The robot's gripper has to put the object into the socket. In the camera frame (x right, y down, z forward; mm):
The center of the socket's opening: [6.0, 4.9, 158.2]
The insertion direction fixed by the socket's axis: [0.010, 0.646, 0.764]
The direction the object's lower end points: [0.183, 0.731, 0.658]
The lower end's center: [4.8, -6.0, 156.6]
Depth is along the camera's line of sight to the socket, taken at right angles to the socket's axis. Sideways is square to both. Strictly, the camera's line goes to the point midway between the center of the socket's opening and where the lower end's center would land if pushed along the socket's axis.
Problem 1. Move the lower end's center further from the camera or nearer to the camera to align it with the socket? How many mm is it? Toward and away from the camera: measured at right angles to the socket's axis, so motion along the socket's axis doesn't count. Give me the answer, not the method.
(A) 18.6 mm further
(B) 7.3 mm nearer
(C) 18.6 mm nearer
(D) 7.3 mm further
B
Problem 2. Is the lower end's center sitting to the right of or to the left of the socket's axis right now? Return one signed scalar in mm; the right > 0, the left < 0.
-1.5
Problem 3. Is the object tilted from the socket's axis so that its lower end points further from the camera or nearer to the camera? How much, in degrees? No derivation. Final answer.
Nearer, 7°
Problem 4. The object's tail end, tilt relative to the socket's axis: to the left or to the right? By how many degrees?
Left, 10°
